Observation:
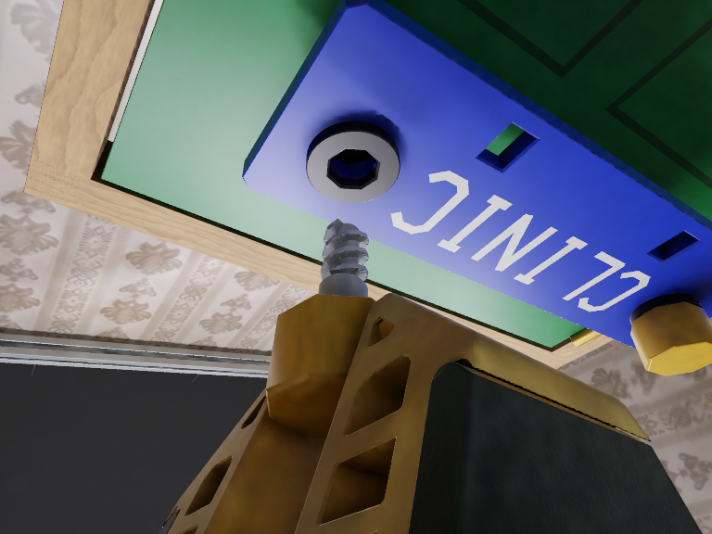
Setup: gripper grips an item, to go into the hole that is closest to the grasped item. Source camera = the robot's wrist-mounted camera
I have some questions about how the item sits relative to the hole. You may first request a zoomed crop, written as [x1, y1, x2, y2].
[180, 60, 510, 390]
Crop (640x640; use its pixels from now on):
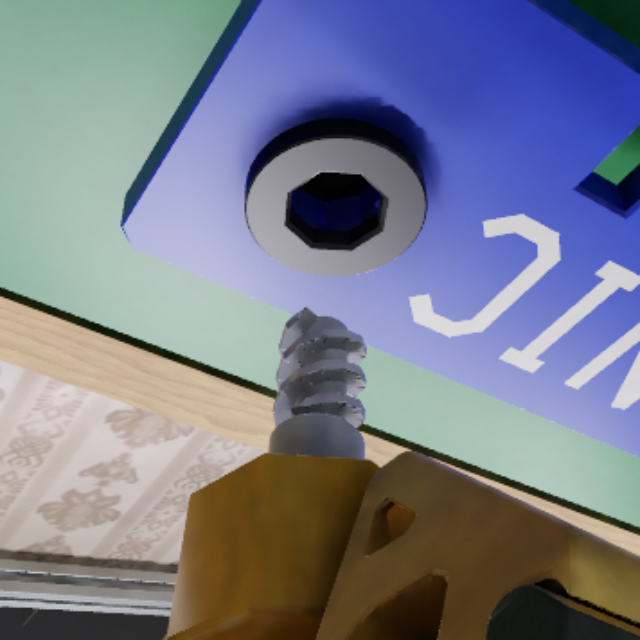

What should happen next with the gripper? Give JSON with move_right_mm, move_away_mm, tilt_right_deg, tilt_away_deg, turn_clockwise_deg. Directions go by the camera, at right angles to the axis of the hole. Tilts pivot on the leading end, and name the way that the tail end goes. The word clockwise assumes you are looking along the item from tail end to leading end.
{"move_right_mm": 2.2, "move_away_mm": -1.7, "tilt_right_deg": 4, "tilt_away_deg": 4, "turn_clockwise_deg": 0}
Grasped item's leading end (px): (323,332)
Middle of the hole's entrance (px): (336,212)
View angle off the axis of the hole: 40.7°

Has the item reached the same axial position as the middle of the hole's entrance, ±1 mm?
No
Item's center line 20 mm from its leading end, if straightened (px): (328,469)
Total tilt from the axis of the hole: 5.2°
